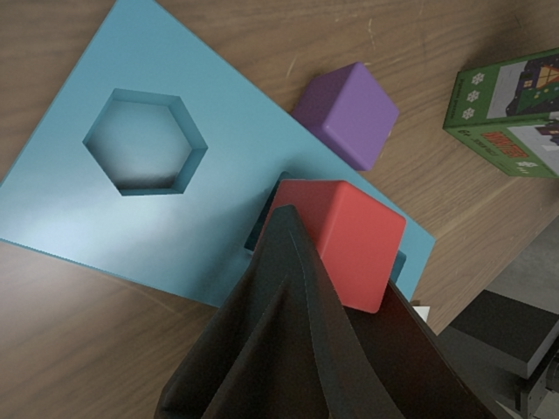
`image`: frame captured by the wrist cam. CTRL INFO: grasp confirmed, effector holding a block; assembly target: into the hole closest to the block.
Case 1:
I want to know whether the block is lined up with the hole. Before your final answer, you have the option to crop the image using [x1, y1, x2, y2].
[190, 120, 420, 350]
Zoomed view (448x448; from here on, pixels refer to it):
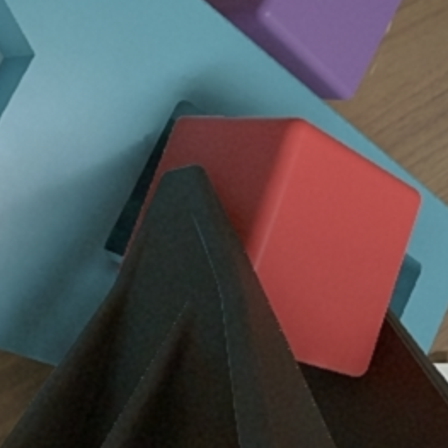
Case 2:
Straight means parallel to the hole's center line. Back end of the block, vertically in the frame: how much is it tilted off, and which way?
3°, up
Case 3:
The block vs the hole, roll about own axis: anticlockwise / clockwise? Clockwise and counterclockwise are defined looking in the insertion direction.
Anticlockwise
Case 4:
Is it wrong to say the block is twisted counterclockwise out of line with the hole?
No
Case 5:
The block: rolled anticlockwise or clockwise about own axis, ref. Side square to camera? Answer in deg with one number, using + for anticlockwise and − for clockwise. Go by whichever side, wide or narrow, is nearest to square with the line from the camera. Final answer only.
-6
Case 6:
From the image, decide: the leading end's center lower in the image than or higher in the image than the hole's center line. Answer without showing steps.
Lower
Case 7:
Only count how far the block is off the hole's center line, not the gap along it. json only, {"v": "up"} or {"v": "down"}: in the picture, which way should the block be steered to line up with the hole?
{"v": "up"}
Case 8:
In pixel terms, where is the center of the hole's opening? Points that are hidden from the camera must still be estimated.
(204, 209)
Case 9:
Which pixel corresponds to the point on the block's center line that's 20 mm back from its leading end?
(262, 236)
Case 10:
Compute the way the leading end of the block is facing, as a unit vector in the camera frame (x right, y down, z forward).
[-0.53, -0.10, 0.84]
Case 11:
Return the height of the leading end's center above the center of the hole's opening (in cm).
0.4
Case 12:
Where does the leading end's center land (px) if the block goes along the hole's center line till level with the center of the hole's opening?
(200, 218)
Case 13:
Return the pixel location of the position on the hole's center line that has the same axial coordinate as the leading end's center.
(212, 212)
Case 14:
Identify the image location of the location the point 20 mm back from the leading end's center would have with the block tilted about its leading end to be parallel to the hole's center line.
(261, 241)
